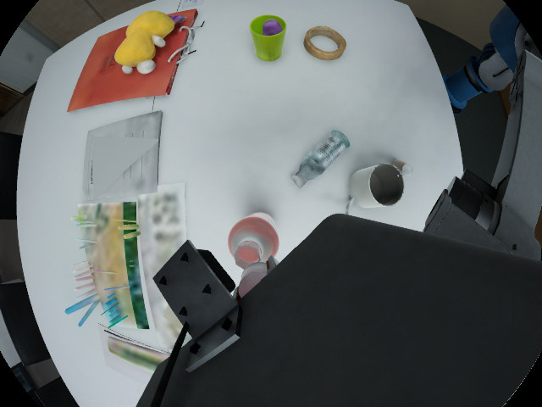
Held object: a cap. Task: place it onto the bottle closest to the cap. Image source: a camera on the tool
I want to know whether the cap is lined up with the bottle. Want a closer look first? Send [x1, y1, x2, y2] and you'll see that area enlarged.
[220, 210, 320, 310]
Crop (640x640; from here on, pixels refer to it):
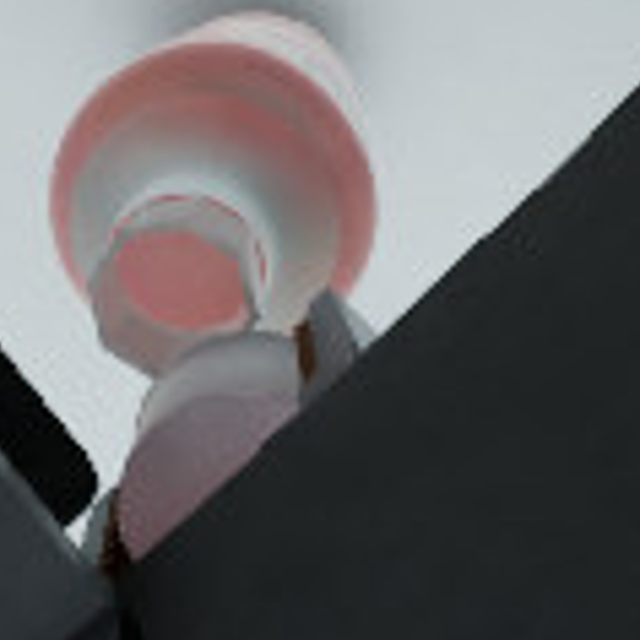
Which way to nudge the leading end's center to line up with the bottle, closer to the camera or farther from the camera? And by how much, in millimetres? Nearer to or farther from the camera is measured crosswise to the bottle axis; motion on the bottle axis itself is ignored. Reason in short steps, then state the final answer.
Leading end at [257, 449], bottle at [171, 301]
Gap along the axis ≈ 19.3 mm
Pushed straight on, it lands at [263, 402]
Its miss has a component of 73.4 px farther from the camera
Scale that way ≈ 6.78 px/mm
Offset = 73.4 / 6.78 = 10.8 mm
=> 10.8 mm closer
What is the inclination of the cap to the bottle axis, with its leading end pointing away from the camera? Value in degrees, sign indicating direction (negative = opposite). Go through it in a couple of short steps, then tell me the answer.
Leading end at [257, 449]
10 mm back along its center line: [253, 476]
If it were straight, that would be at [253, 477]
The difference has a component of 0.7 px closer to the camera
At about 7.62 px/mm, that's 0.7 / 7.62 = 0.1 mm
Its rear end leans asin(0.1 / 10) = 1° that way, so its leading end points farther from the camera
=> 1
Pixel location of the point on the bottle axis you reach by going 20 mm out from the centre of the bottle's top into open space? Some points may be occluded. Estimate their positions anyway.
[154, 339]
